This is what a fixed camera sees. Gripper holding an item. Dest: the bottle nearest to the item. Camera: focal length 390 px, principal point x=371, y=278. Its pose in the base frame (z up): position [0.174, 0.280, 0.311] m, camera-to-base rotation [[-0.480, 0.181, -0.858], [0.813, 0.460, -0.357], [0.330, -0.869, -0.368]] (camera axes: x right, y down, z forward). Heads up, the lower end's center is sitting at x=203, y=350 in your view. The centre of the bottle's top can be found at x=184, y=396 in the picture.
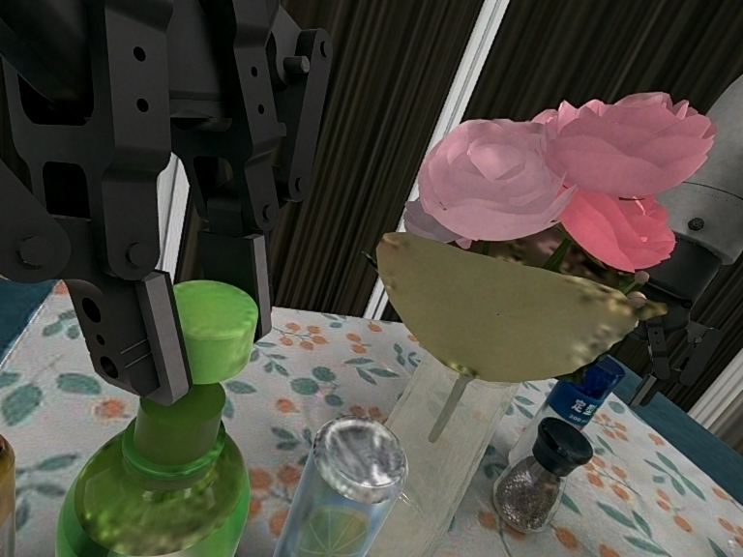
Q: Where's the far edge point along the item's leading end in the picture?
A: x=208, y=321

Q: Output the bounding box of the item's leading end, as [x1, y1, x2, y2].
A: [150, 321, 250, 384]

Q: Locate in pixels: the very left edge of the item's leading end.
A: x=151, y=346

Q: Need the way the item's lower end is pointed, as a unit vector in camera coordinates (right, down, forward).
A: [-0.31, 0.84, 0.46]

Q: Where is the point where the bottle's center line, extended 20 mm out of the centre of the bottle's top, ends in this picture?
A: x=194, y=347

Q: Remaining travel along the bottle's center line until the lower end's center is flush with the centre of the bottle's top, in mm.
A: 19.1 mm

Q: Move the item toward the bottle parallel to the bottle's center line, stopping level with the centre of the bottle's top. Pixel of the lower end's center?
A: x=193, y=395

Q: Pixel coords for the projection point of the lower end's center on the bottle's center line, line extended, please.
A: x=194, y=350

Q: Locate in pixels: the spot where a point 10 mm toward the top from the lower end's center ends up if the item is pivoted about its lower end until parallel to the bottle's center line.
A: x=208, y=324

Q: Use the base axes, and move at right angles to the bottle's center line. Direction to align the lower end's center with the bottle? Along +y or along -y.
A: -y

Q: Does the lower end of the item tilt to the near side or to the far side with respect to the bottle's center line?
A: Far side

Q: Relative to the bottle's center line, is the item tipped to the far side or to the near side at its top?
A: Near side

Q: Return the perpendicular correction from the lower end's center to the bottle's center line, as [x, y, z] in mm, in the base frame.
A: [2.1, -1.4, 0.0]

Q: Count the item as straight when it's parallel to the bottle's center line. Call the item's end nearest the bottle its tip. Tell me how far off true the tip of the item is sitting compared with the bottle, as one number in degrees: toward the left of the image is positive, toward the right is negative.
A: -3°

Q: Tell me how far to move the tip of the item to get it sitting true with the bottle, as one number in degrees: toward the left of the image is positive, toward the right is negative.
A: 3°

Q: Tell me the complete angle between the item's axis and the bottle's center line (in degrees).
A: 6°
